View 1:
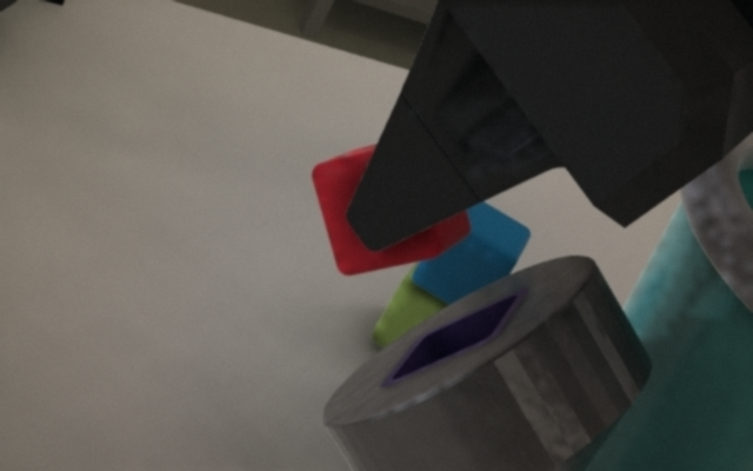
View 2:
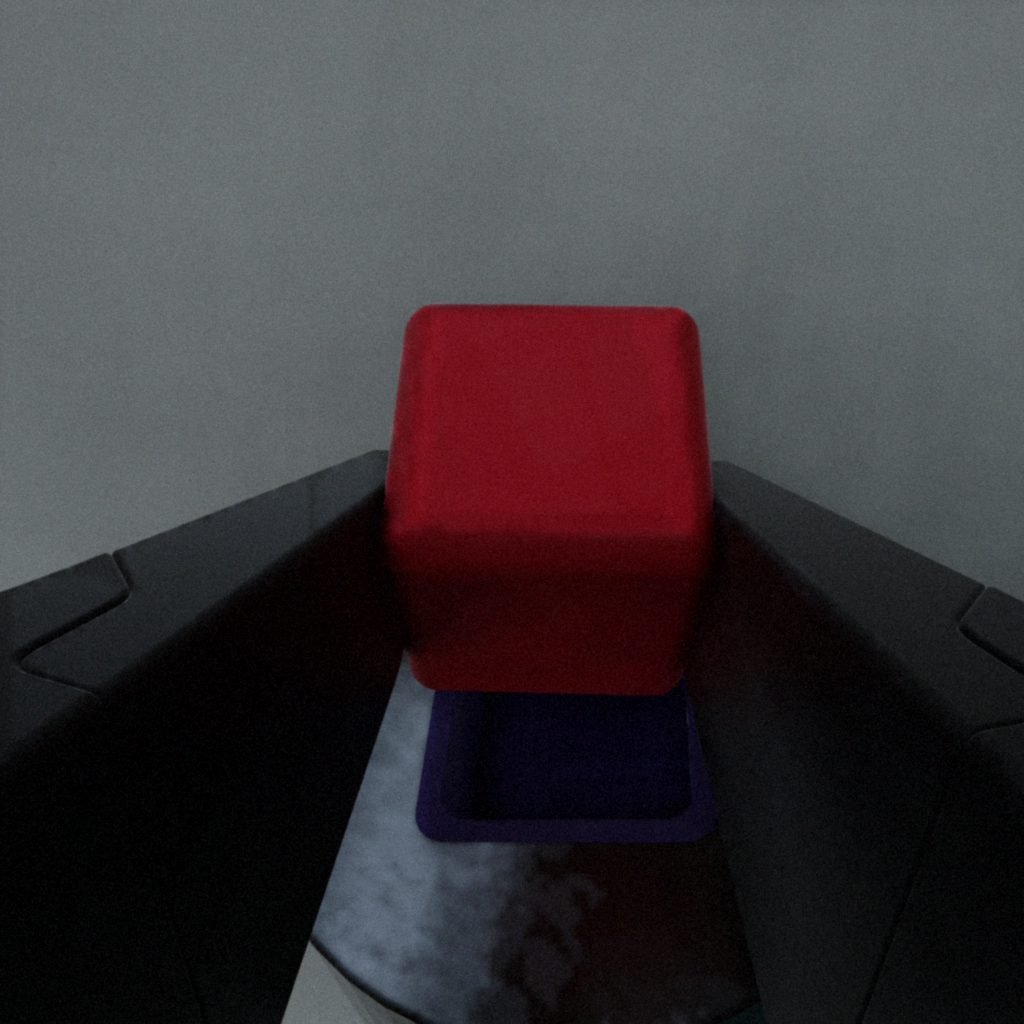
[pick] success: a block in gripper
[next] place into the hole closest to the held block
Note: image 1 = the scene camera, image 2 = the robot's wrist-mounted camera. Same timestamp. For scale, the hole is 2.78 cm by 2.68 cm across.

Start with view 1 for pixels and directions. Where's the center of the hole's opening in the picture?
(455,336)

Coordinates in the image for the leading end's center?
(407,257)

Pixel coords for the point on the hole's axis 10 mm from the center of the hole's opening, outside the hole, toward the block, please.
(433,300)

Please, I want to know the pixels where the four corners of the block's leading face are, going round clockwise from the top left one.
(338,280), (378,256), (474,235), (439,258)

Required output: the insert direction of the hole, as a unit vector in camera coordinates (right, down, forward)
[0.51, 0.85, 0.13]

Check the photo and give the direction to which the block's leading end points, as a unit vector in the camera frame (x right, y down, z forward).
[0.27, 0.96, 0.11]

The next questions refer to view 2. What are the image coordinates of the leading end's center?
(547,578)

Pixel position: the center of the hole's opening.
(567,707)

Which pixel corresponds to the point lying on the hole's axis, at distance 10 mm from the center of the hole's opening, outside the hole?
(557,653)

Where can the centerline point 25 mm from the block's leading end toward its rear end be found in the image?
(549,424)

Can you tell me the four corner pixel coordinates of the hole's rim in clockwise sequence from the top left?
(465,617), (681,609), (693,819), (436,819)

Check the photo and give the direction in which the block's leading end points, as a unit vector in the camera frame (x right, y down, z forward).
[0.02, 0.54, 0.84]

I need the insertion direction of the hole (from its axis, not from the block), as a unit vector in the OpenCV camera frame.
[0.14, 0.71, 0.68]

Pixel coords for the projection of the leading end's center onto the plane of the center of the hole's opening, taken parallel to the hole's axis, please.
(570,705)

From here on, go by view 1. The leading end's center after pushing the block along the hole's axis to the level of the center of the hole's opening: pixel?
(454,336)

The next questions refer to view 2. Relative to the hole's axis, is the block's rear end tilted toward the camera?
yes

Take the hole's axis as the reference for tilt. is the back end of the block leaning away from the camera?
no

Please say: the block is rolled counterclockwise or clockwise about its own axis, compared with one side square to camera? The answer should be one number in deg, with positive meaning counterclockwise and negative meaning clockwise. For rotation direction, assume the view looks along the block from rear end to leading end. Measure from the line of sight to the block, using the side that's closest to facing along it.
0

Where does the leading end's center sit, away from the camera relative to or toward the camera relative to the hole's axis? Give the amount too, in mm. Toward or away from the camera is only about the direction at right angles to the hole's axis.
0 mm

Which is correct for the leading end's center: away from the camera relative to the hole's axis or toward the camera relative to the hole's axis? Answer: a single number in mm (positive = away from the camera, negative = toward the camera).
0

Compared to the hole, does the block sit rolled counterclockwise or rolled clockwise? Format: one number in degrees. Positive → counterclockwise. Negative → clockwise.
1

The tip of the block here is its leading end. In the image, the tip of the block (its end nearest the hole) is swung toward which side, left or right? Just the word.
left

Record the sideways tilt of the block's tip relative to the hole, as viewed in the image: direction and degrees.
Left, 5°
